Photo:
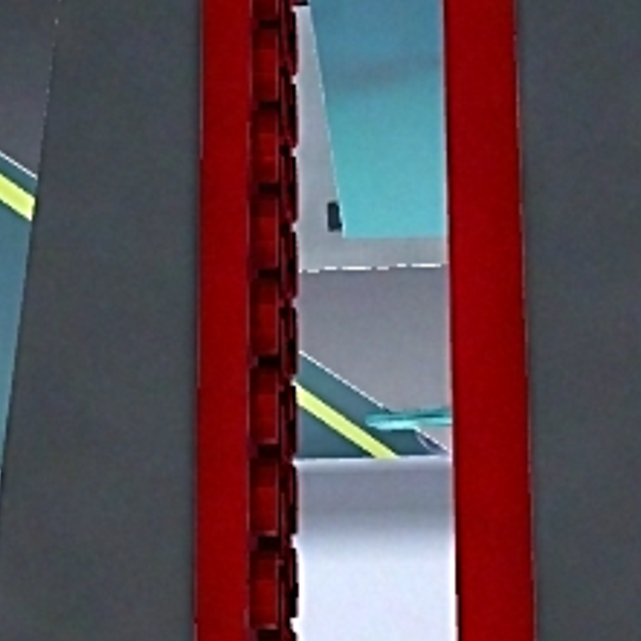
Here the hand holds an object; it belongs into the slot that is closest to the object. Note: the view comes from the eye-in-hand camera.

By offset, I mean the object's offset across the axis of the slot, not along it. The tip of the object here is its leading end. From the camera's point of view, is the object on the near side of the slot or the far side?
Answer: The near side.

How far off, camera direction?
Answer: 4 mm too close to the camera.

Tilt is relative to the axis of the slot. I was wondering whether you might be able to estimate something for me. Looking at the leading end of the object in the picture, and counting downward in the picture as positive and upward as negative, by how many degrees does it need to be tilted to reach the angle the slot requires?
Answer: -14°

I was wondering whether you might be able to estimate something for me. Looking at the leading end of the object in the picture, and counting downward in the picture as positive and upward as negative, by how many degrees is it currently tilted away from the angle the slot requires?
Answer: +14°

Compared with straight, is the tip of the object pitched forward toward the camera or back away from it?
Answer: The tip is pitched back away from the camera.

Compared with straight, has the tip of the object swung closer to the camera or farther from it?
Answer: farther

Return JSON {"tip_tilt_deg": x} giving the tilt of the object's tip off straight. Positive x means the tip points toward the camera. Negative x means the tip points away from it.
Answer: {"tip_tilt_deg": -19}
